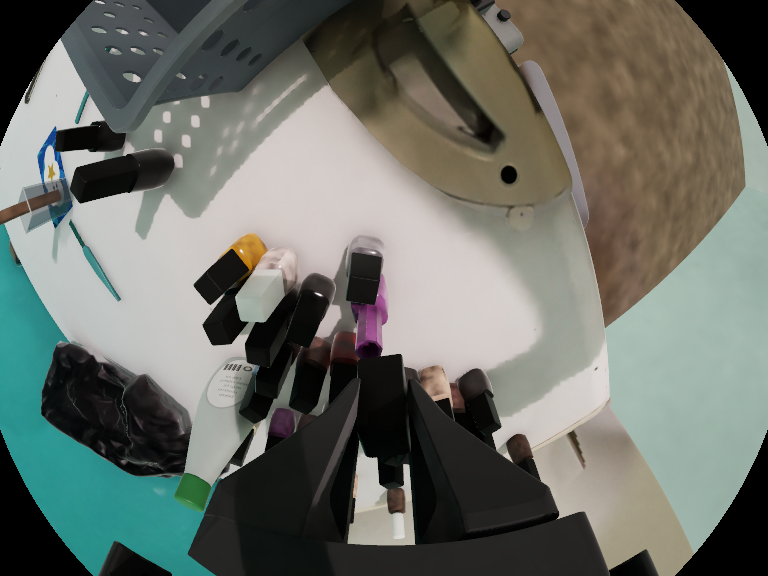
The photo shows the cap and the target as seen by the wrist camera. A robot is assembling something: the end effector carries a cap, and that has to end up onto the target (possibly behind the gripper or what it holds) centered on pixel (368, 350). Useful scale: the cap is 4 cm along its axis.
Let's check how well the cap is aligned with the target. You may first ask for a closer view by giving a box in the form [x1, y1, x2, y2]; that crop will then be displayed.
[280, 280, 490, 490]
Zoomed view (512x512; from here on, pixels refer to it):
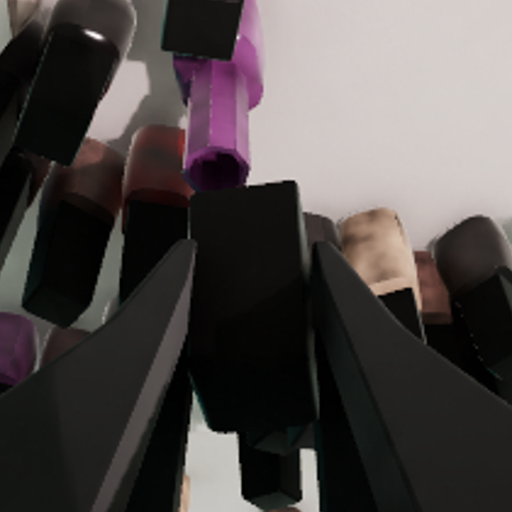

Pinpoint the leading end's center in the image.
[251, 228]

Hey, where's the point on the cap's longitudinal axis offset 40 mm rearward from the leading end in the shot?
[256, 402]

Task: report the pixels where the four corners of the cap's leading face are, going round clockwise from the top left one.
[187, 193], [297, 178], [309, 260], [208, 273]

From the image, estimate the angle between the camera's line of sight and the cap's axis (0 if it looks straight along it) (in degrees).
39 degrees

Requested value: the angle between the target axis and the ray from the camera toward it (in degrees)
39 degrees

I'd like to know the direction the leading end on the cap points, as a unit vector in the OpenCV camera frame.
[-0.02, -0.36, 0.93]

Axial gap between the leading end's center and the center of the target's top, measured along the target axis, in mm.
24.8 mm

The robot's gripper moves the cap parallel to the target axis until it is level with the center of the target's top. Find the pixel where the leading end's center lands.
[247, 148]

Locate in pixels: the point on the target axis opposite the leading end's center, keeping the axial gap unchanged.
[213, 253]

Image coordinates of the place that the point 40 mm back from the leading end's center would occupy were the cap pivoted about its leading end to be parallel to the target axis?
[258, 414]

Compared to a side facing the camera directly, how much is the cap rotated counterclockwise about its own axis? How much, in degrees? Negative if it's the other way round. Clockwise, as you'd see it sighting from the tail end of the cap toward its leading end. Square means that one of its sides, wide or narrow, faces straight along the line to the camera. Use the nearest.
8

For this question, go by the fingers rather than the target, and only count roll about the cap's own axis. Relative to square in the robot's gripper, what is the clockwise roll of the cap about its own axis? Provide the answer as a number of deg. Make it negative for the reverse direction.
-10

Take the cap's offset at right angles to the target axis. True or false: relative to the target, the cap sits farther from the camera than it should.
False

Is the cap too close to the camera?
Yes.

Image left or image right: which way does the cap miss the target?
Image right

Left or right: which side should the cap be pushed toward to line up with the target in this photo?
left

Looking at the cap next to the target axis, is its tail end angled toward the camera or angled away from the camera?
Toward

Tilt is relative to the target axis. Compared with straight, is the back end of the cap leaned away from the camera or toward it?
Toward the camera

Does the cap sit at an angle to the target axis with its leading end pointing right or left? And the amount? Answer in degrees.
Right, 1 degree
